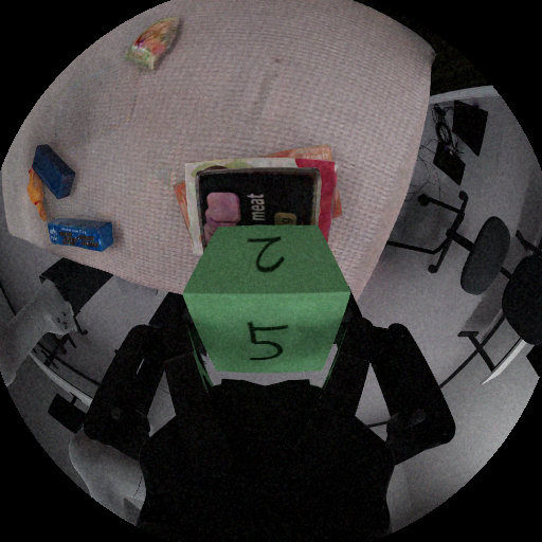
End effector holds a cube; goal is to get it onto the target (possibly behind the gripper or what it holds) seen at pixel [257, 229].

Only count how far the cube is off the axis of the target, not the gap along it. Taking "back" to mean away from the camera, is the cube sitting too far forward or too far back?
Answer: too far back
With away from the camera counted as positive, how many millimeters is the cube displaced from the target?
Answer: 27.2 mm
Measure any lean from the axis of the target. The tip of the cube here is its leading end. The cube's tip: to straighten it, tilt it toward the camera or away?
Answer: Away, by 5°.
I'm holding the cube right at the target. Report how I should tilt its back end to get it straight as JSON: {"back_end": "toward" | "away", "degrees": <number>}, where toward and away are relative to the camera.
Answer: {"back_end": "toward", "degrees": 5}
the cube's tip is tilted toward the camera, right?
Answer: yes
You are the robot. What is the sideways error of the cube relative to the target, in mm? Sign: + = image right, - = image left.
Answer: +11.6 mm
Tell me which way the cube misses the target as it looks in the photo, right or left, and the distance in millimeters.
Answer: Right, 11.6 millimeters
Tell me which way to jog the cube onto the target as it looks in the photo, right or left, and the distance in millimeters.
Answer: Left, 11.6 millimeters
